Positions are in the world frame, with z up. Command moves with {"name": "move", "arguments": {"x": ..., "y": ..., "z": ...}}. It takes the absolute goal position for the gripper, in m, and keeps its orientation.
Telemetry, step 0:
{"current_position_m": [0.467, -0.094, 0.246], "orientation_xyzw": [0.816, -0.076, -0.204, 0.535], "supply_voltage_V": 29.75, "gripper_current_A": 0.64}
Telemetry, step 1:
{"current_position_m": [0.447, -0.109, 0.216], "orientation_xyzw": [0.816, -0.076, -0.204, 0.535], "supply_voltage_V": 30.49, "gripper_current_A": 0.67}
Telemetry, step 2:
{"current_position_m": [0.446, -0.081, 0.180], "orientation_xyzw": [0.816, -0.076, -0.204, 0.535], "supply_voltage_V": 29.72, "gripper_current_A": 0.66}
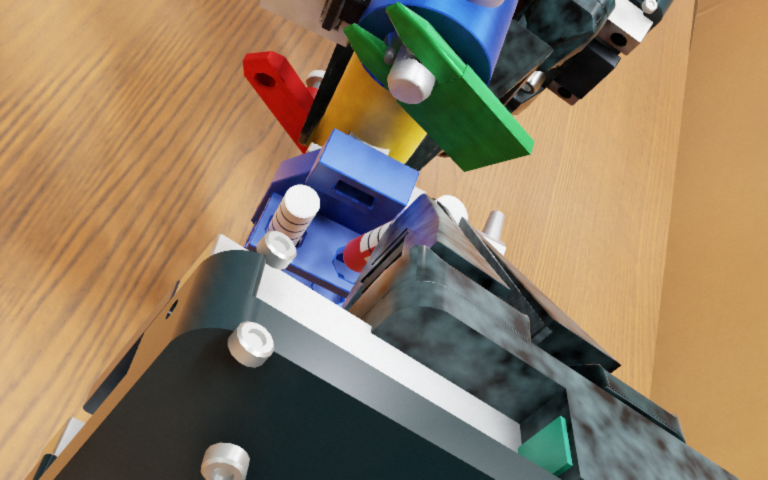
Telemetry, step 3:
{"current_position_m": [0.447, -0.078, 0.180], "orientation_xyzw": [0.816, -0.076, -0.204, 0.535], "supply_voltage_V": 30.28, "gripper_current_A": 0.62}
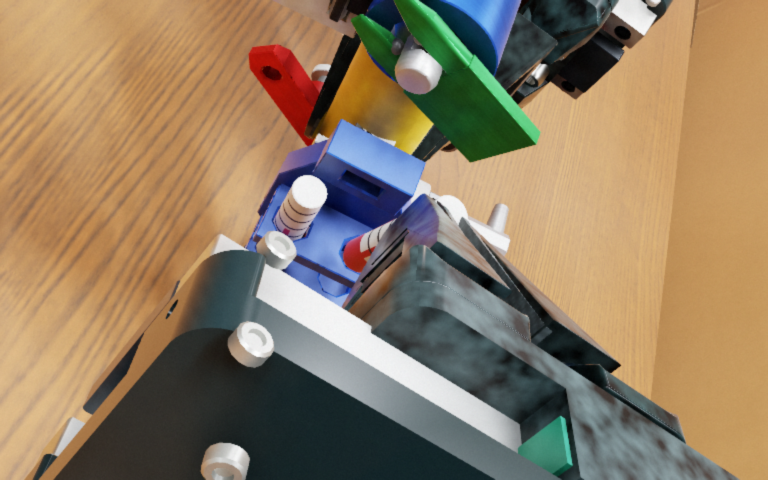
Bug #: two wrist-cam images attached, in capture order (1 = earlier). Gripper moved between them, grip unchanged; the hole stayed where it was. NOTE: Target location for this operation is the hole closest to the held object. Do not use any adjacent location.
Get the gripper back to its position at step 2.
{"name": "move", "arguments": {"x": 0.446, "y": -0.081, "z": 0.180}}
